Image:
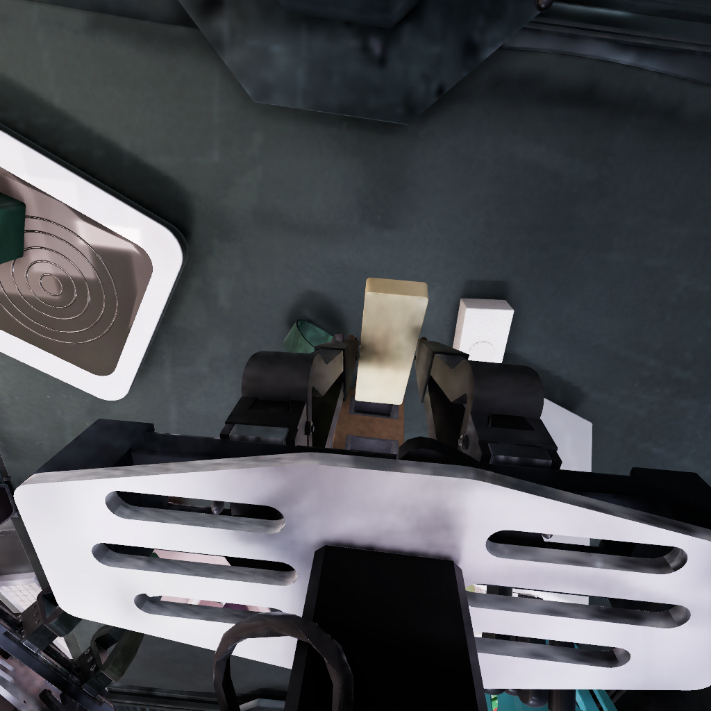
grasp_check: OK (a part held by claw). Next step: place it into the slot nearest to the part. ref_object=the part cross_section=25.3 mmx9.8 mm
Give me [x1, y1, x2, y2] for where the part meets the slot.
[210, 250, 550, 590]
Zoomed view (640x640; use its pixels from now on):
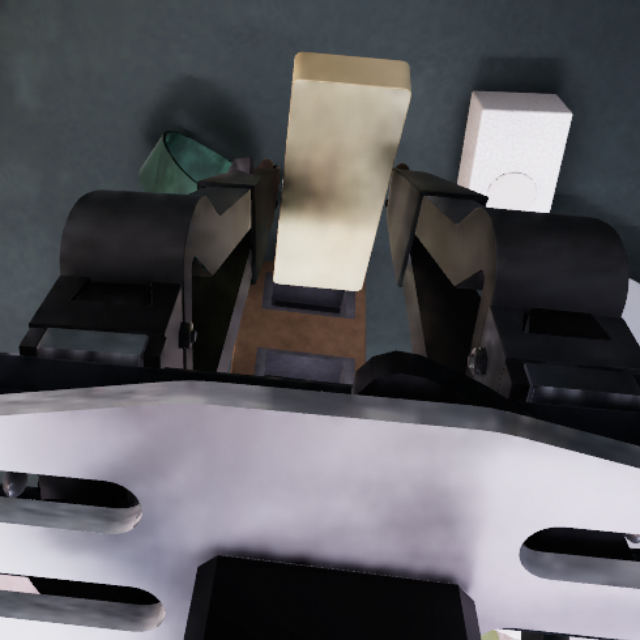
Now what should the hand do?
Shift the part 3.1 mm right and 7.6 mm to the far side. Then push it straight in.
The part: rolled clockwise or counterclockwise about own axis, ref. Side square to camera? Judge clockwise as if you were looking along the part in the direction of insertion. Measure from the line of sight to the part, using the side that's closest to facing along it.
counterclockwise
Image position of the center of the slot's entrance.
[304, 373]
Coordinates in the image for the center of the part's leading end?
[317, 274]
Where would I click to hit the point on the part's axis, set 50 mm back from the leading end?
[338, 152]
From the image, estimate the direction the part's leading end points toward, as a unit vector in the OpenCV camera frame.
[-0.06, 0.66, 0.75]
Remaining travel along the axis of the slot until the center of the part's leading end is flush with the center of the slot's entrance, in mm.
73.3 mm
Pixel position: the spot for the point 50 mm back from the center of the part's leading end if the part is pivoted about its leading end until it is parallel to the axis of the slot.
[343, 153]
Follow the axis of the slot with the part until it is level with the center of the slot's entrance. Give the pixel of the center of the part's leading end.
[292, 390]
